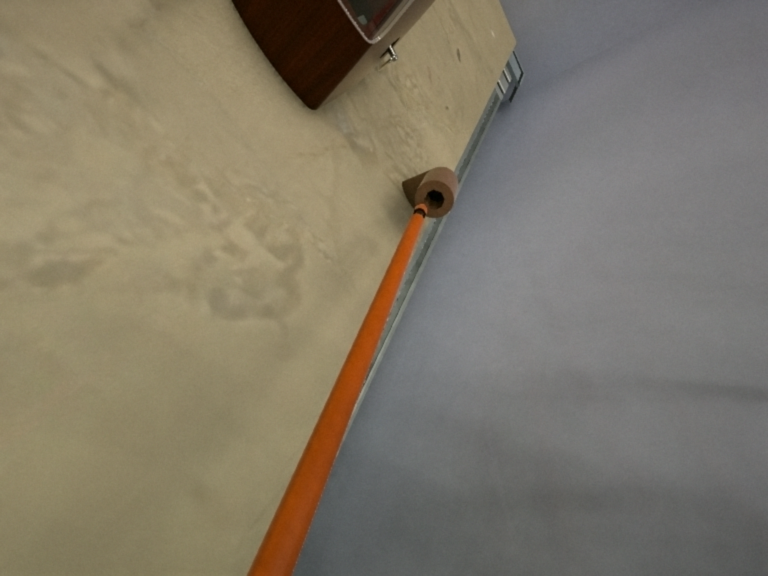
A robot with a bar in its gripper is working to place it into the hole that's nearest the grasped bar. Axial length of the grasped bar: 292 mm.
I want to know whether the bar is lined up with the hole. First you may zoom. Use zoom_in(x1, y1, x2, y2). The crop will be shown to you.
zoom_in(370, 130, 470, 230)
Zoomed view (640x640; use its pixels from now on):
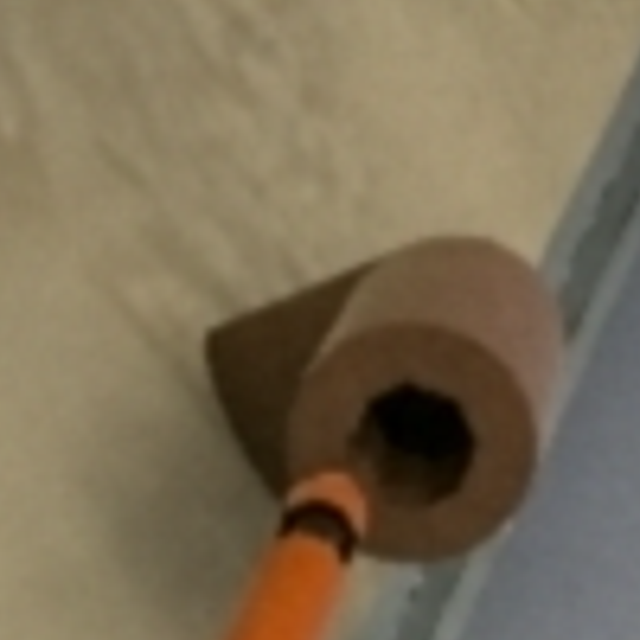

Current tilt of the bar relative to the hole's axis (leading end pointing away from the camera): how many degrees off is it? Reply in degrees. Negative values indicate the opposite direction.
-1

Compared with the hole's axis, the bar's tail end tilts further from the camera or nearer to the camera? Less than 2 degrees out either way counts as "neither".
neither

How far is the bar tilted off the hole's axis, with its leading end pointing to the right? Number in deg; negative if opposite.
-1

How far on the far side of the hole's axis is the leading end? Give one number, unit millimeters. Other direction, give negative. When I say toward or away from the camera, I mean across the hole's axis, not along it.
3.7
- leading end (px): (337, 488)
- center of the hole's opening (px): (410, 447)
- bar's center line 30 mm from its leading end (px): (292, 598)
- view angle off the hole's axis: 21 degrees
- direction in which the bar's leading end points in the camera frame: [0.25, -0.57, 0.78]
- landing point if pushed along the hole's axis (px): (353, 456)
